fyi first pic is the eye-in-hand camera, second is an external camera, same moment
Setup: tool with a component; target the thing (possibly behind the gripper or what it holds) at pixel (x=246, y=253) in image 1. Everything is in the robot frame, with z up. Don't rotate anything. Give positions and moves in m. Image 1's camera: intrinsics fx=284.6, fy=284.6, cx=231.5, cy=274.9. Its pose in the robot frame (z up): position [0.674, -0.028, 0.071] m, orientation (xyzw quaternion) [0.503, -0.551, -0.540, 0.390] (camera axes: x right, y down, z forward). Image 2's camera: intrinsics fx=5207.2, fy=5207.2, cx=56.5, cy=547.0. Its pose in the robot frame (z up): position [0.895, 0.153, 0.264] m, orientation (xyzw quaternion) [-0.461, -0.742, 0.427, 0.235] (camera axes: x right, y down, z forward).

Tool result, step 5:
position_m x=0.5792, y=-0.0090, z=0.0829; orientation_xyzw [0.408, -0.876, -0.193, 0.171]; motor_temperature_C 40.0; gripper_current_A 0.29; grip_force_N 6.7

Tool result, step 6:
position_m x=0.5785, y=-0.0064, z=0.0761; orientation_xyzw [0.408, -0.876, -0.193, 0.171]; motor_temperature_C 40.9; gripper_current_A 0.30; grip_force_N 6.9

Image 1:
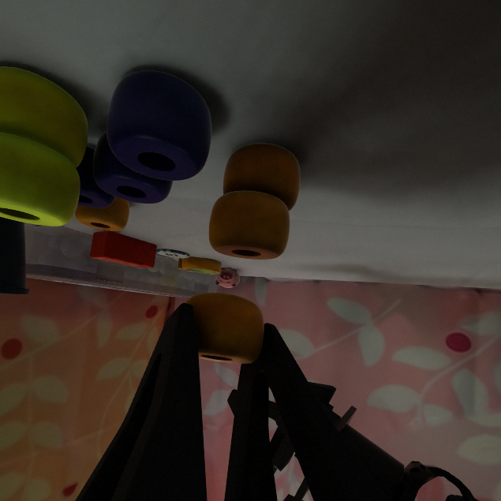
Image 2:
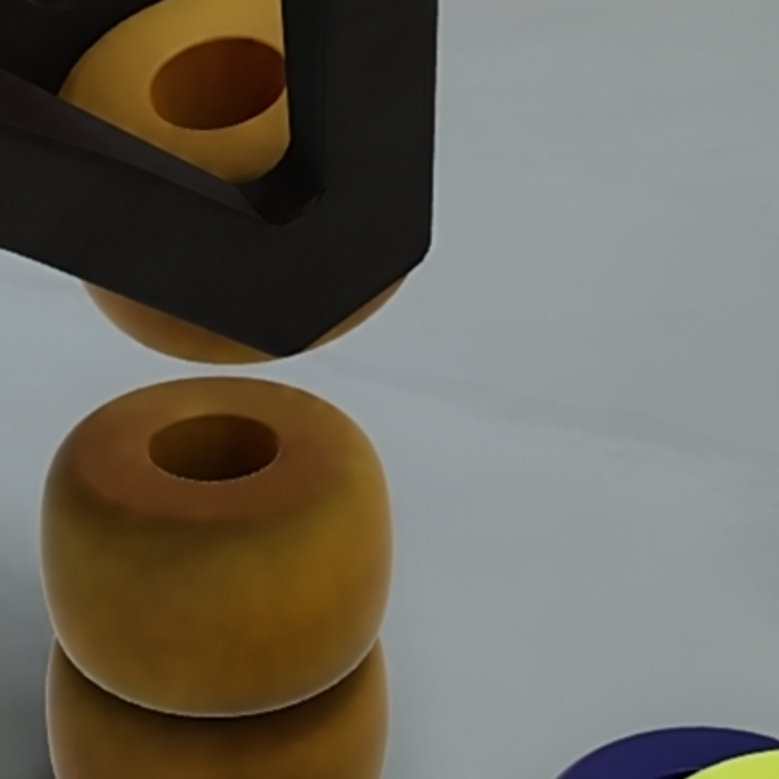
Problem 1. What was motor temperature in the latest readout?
40.9 C

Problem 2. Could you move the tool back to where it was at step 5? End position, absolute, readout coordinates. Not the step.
x=0.5792, y=-0.0090, z=0.0829
